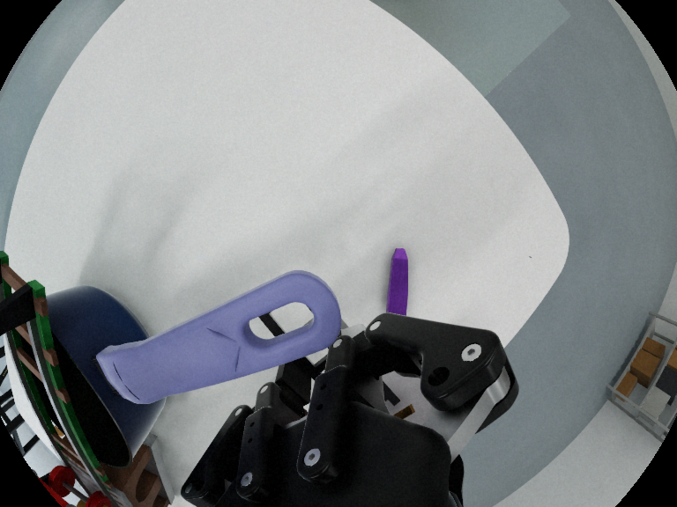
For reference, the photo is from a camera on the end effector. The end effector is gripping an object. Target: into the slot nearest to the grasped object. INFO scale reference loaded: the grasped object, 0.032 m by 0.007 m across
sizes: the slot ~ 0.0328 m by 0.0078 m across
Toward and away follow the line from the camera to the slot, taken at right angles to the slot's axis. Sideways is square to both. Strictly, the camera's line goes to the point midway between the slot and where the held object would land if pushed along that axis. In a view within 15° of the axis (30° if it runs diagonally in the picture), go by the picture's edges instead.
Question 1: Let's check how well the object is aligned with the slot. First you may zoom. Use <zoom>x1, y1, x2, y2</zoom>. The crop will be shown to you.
<zoom>230, 250, 450, 470</zoom>
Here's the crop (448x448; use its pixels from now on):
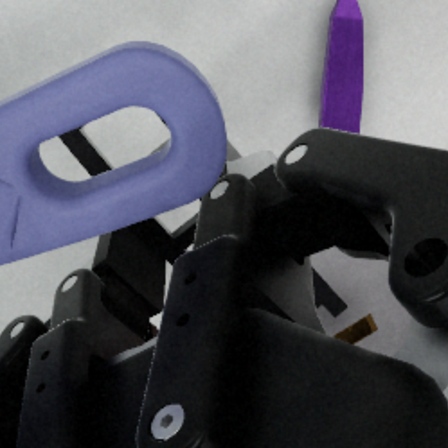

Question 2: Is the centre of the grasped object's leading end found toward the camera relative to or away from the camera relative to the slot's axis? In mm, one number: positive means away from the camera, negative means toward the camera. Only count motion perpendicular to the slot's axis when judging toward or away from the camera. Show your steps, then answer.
Leading end at x=309, y=332, slot at x=328, y=348
Gap along the axis ≈ 5.8 mm
Pushed straight in, it lands at x=317, y=340
Its miss has a component of 13.4 px away from the camera
Scale that way ≈ 1.96 px/mm
Offset = 13.4 / 1.96 = 6.8 mm
Answer: 6.8

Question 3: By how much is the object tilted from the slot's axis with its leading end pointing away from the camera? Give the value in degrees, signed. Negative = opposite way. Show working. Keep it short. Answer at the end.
Leading end at x=309, y=332
50 mm back along its center line: x=220, y=240
If it were straight, that would be at x=220, y=249
The difference has a component of 7.4 px away from the camera
At about 1.61 px/mm, that's 7.4 / 1.61 = 4.6 mm
Its rear end leans asin(4.6 / 50) = 5° that way, so its leading end points toward the camera
Answer: -5

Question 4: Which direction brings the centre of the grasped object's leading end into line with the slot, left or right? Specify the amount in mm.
right, 0.2 mm

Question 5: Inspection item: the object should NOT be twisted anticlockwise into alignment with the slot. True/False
True

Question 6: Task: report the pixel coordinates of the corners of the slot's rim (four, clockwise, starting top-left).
x=286, y=363, x=365, y=317, x=372, y=331, x=289, y=379

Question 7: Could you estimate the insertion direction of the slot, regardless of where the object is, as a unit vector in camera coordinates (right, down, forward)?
[0.60, 0.78, 0.17]

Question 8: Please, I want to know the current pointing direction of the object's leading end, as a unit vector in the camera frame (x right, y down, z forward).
[0.60, 0.79, 0.08]
